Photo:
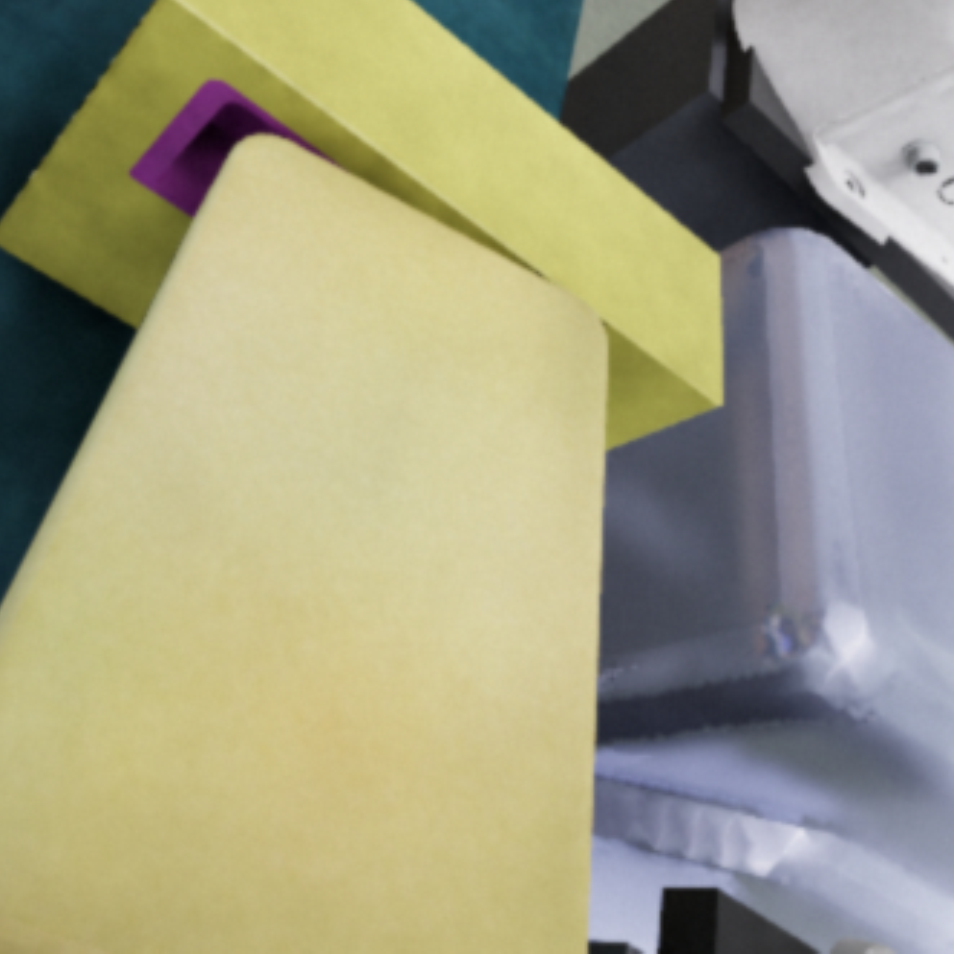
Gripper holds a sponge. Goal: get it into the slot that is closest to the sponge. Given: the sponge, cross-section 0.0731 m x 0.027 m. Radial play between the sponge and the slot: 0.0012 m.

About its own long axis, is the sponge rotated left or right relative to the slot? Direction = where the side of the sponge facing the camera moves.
Left
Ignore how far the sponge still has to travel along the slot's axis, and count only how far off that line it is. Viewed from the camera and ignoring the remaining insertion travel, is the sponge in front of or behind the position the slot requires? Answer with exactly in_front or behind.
in_front
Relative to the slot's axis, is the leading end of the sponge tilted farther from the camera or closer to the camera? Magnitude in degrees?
Farther, 3°
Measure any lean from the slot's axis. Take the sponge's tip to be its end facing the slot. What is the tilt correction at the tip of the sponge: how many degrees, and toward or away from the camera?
3° toward the camera
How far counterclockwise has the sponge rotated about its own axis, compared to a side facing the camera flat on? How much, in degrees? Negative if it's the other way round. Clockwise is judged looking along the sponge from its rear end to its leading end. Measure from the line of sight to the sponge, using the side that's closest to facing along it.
-19
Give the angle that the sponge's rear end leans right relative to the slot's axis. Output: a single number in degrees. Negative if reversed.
1
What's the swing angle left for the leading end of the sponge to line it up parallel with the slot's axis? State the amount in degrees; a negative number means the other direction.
-1
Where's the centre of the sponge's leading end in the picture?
(403, 260)
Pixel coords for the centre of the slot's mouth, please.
(358, 259)
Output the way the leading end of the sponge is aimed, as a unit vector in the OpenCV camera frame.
[0.20, -0.69, 0.70]
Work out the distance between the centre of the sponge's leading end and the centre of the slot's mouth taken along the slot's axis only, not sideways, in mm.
2.3 mm
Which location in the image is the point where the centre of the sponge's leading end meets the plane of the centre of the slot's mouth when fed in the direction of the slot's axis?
(405, 251)
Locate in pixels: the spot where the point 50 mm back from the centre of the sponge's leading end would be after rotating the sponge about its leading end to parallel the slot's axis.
(334, 507)
